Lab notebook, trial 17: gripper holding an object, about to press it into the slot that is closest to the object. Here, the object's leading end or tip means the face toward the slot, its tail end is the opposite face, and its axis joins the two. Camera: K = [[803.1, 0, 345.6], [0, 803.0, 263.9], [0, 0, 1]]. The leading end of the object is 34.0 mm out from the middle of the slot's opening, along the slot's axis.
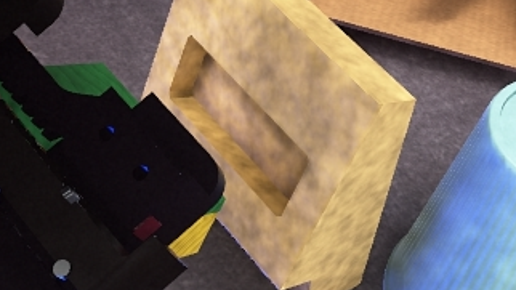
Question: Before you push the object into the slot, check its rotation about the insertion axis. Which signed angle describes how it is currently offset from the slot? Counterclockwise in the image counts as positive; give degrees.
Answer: -2°

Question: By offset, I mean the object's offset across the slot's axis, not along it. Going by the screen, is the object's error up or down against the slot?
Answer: The error is down on the screen.

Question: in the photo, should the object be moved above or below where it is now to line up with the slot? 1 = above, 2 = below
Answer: 1

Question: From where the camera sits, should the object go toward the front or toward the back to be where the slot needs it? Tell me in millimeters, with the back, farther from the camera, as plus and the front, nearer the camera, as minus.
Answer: -6.2 mm

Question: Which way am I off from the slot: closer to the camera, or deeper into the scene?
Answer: Deeper into the scene.

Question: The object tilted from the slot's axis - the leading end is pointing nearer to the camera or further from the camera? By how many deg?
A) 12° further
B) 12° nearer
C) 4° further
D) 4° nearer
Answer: C

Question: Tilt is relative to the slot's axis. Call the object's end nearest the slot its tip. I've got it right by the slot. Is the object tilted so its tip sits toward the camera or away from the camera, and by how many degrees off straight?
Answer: Tip away from the camera, 4°

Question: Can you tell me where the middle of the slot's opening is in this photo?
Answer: (233, 125)

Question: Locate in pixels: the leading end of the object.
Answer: (151, 156)

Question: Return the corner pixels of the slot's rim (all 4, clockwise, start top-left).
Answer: (189, 33), (310, 159), (279, 219), (167, 95)

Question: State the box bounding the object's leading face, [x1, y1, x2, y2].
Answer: [82, 59, 229, 254]

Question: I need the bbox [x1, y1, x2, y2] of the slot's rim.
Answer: [167, 33, 310, 219]

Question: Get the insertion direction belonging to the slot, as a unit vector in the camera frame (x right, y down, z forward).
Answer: [0.65, -0.22, 0.73]

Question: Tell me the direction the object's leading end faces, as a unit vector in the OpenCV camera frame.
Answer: [0.60, -0.24, 0.77]

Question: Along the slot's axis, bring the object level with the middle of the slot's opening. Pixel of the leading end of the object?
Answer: (225, 144)
